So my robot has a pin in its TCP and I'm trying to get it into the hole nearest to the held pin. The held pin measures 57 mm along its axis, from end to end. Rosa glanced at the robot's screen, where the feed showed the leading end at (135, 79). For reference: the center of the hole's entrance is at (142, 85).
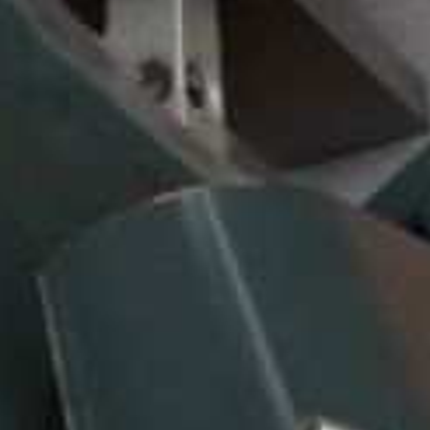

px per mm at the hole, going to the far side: 6.4
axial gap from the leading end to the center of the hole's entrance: 2.7 mm
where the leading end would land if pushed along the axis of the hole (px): (147, 87)

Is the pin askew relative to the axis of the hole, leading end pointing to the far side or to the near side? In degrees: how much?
Hard to tell from this view: probably between 12 deg to the near side and 17 deg to the far side. I'd look again from closer, or from another side.

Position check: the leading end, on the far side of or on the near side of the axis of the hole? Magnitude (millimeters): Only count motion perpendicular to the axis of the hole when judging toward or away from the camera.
0.7 mm to the near side
